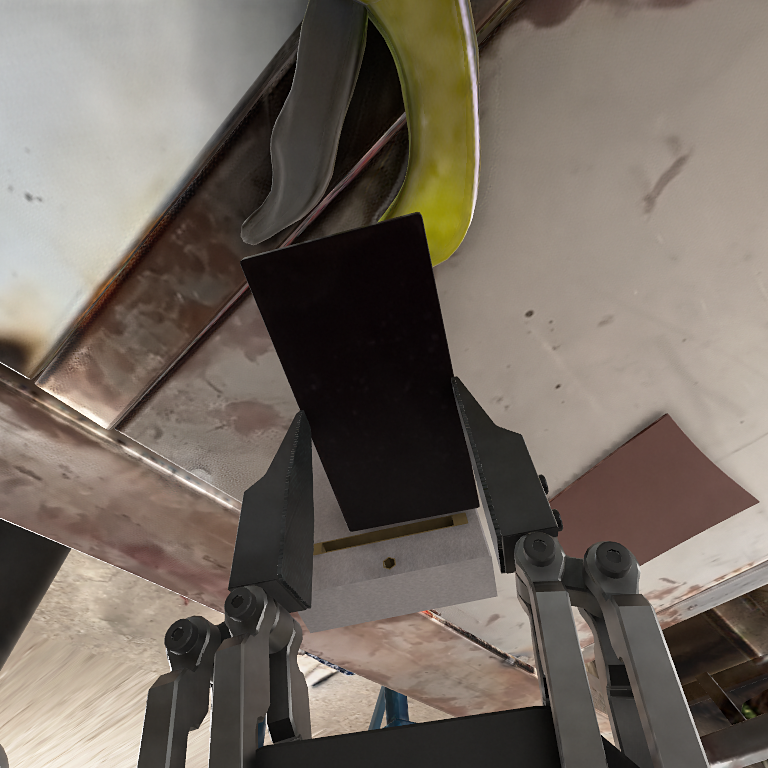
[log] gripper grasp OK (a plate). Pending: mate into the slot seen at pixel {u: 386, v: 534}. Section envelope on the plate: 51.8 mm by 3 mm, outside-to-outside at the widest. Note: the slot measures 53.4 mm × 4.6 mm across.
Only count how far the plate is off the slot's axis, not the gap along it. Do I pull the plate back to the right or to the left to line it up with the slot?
left
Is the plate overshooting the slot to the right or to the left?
right
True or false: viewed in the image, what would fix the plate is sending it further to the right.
False
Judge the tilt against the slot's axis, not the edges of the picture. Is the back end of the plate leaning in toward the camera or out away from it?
away
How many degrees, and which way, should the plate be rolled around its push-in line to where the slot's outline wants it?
2° counterclockwise.
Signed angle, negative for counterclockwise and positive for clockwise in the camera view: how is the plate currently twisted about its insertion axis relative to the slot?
2°
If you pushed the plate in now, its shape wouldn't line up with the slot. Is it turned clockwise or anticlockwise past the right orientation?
It's turned clockwise past it.
